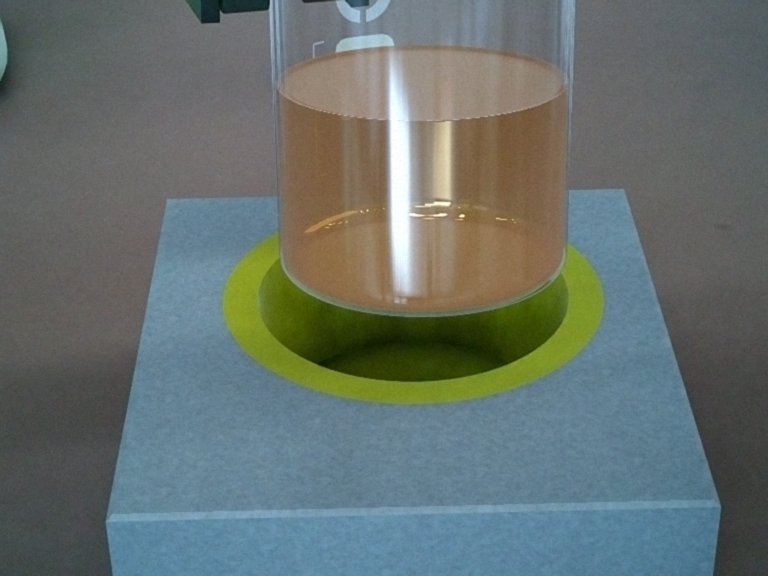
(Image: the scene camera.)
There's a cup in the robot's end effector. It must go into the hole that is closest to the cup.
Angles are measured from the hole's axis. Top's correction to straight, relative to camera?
10° toward the camera.
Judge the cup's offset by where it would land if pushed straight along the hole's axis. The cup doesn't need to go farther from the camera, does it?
No, it doesn't.
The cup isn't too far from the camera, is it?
Yes, it is.
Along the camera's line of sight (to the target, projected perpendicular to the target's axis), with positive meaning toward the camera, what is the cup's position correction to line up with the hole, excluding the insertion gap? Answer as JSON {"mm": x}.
{"mm": 3}
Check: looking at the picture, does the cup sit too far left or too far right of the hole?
Too far right
